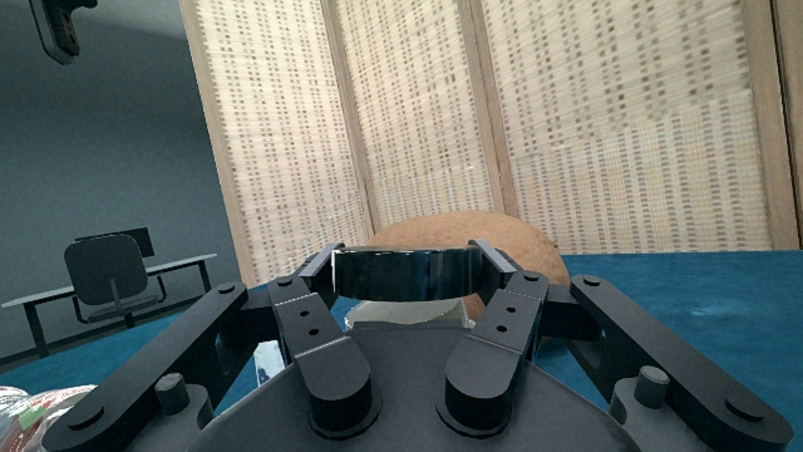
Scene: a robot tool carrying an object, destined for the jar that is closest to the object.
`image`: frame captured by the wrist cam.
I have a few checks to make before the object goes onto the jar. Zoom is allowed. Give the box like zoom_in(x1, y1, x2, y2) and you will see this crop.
zoom_in(270, 172, 550, 452)
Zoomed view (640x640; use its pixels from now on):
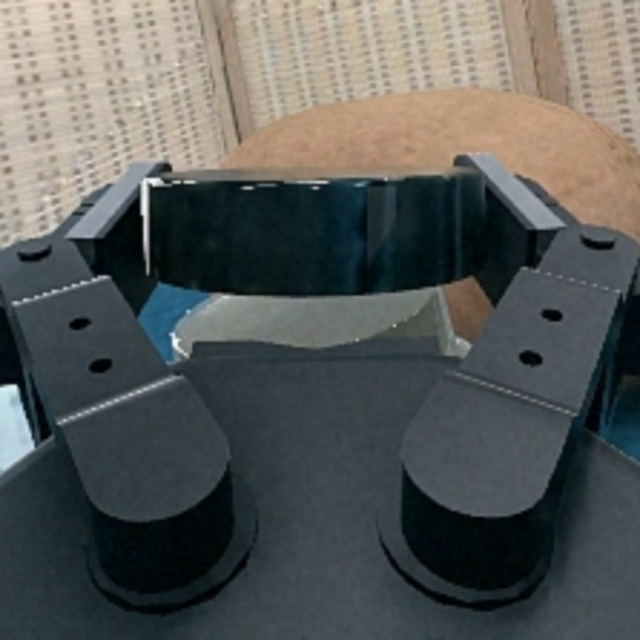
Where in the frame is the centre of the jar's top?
(304, 299)
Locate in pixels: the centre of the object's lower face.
(314, 260)
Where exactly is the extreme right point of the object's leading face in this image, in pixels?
(479, 256)
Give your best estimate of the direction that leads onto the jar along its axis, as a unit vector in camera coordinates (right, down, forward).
[0.21, 0.98, 0.07]
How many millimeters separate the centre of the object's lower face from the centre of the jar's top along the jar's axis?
11.0 mm
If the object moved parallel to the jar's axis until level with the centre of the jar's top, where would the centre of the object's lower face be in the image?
(326, 314)
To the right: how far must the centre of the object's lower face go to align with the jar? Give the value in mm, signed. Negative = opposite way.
-3.6
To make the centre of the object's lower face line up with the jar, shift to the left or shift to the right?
left
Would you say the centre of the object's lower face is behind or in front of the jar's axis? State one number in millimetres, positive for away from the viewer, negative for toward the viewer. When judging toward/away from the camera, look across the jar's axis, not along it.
-12.1
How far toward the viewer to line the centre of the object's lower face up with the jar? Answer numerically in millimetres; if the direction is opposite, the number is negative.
-12.1
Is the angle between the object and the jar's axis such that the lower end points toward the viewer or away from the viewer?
toward
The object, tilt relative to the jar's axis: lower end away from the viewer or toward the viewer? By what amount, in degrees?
toward, 5.5°
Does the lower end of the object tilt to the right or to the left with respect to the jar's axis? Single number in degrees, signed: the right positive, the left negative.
-11.1
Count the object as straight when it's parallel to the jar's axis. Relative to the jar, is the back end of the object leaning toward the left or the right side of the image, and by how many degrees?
Toward the right side, 11.1 degrees
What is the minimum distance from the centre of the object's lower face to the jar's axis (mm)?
12.7 mm
